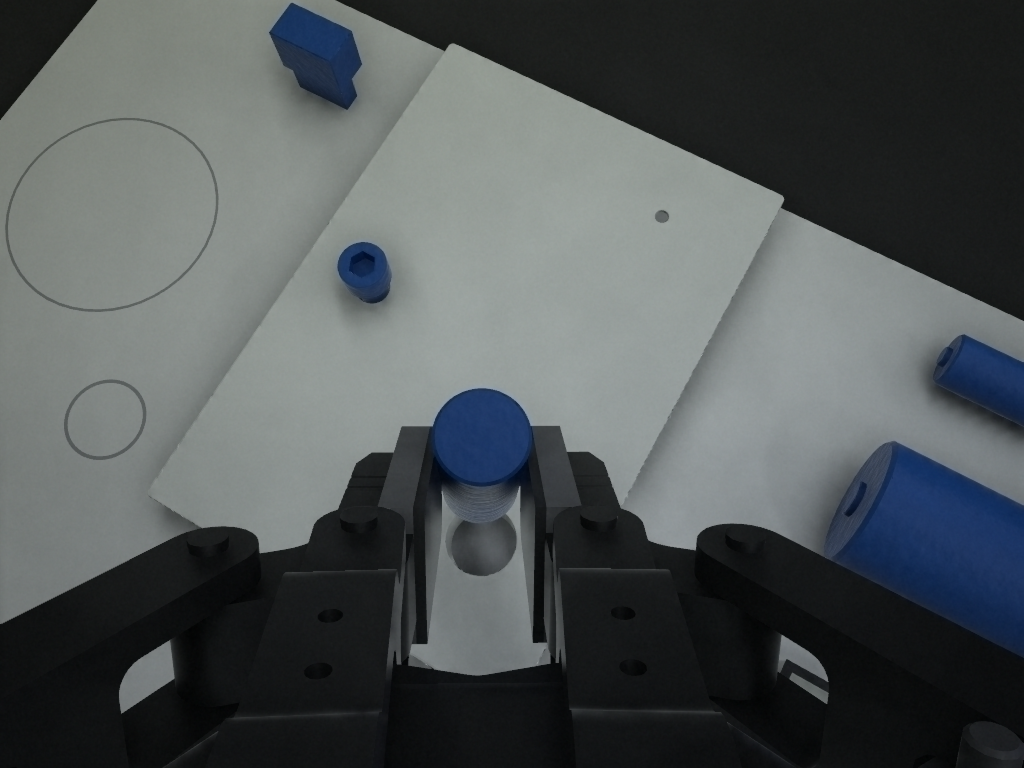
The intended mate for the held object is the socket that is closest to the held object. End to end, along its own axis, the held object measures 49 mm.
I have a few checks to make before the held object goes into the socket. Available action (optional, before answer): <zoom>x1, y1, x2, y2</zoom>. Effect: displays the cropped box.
<zoom>340, 420, 590, 670</zoom>
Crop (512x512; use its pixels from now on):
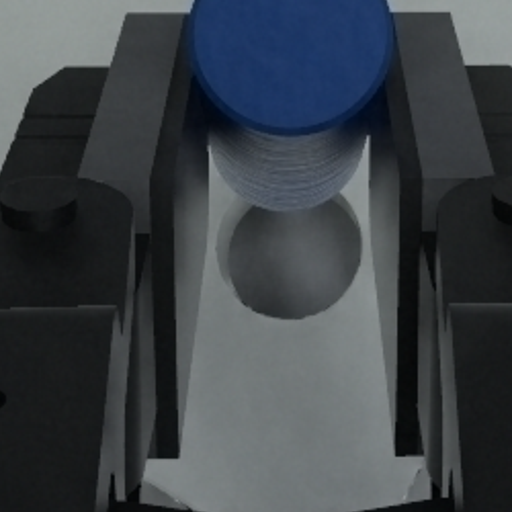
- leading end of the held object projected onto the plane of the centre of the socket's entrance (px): [304, 180]
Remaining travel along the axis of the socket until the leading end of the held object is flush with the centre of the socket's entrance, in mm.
Hard to tell from nearly end-on: roughly 17 to 40 mm. A look from the side would help.
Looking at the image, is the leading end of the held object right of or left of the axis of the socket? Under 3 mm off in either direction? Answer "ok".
ok
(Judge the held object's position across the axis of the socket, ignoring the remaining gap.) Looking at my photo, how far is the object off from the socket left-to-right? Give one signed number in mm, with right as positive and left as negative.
+1.8 mm
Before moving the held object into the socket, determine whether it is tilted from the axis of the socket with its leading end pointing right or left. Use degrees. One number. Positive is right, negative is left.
-4
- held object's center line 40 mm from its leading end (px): [289, 55]
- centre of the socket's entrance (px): [288, 245]
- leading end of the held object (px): [286, 134]
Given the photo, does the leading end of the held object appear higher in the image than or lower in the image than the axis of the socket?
higher
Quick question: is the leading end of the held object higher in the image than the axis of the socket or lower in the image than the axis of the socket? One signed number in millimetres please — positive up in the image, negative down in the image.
7.6
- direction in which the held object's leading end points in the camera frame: [-0.04, 0.27, 0.96]
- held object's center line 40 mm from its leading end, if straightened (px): [252, 46]
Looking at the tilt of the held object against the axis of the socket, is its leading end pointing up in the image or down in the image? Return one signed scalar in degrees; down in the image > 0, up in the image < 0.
-1
